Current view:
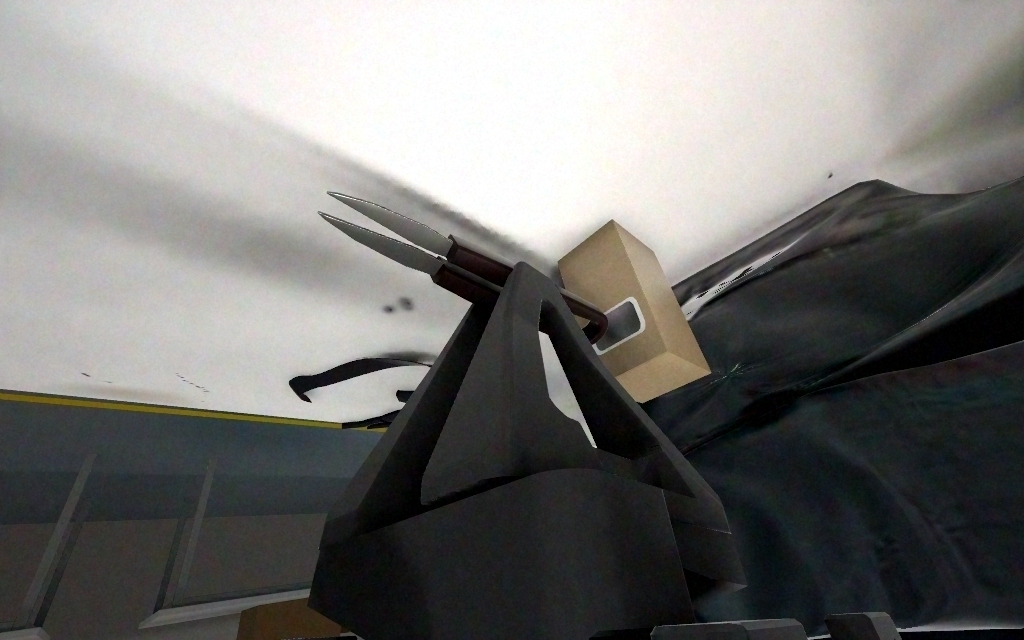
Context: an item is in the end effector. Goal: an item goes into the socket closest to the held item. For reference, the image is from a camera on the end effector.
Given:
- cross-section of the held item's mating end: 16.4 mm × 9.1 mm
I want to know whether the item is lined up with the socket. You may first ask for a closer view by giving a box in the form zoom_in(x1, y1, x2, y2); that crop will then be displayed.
zoom_in(550, 260, 690, 400)
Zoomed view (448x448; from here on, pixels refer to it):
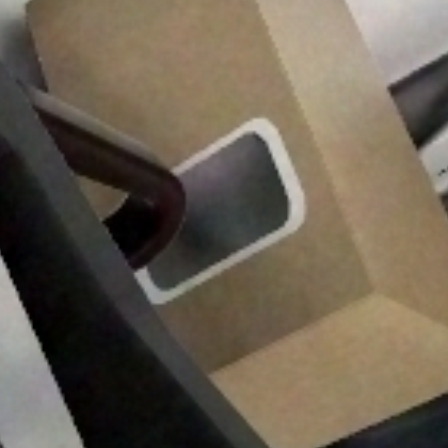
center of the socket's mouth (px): (207, 212)
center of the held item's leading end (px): (155, 230)
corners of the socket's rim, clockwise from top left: (127, 206), (259, 124), (297, 218), (155, 297)
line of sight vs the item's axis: 39.8 degrees
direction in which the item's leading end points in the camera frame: [0.73, 0.30, 0.62]
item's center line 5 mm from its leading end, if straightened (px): (130, 219)
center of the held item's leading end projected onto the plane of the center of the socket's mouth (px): (210, 255)
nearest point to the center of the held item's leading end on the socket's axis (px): (151, 185)
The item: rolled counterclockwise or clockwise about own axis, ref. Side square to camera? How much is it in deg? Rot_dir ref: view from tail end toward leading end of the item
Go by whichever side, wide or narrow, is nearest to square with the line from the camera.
17.5 degrees clockwise
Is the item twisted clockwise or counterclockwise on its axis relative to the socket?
counterclockwise
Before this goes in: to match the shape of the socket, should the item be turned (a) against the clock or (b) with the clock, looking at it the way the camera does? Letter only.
b
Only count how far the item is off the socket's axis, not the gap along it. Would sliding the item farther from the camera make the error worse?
No
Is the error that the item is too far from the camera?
No
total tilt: 1.1 degrees
